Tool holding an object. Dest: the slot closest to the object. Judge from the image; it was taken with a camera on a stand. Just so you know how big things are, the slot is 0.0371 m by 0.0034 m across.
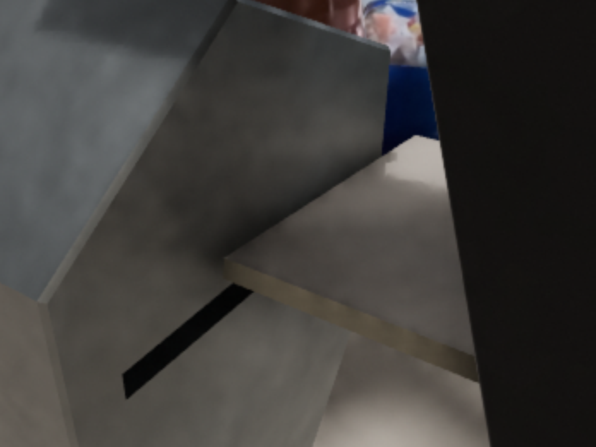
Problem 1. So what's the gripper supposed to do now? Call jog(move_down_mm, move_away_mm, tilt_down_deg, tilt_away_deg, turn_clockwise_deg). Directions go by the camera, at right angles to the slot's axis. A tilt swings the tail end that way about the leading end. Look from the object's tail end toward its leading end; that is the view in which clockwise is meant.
jog(11.1, -8.0, 1, 0, -7)

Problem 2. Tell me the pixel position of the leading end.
(328, 200)

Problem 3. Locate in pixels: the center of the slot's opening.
(245, 285)

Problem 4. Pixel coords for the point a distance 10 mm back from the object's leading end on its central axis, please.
(415, 227)

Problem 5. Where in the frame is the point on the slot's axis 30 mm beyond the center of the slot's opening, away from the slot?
(540, 410)

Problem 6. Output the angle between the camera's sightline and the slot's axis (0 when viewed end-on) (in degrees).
61 deg

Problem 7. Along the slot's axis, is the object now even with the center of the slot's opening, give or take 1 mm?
Yes

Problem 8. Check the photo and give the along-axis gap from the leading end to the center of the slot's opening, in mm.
0.8 mm

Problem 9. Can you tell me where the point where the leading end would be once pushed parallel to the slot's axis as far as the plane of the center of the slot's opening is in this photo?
(321, 198)
